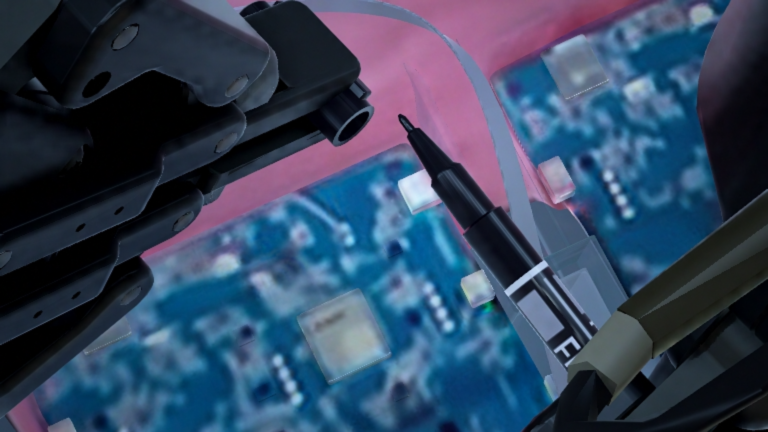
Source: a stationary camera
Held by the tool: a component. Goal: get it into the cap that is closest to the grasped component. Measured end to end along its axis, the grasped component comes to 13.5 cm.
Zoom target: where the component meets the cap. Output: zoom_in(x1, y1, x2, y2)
zoom_in(240, 50, 500, 310)
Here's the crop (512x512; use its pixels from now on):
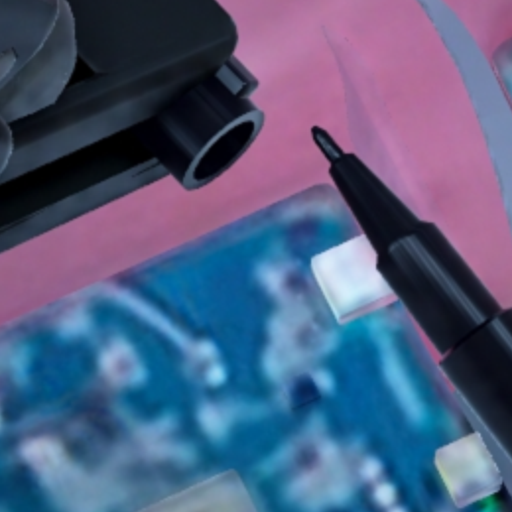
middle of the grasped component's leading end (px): (313, 127)
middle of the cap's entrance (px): (223, 150)
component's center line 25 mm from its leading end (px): (466, 325)
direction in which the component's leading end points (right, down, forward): [-0.61, -0.79, 0.10]
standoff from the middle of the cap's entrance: 4 mm
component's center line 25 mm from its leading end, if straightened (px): (481, 303)

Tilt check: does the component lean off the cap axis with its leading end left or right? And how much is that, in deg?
right, 6°

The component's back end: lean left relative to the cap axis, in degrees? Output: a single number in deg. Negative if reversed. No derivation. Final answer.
6

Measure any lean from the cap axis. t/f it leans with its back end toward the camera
false

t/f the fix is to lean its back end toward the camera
true
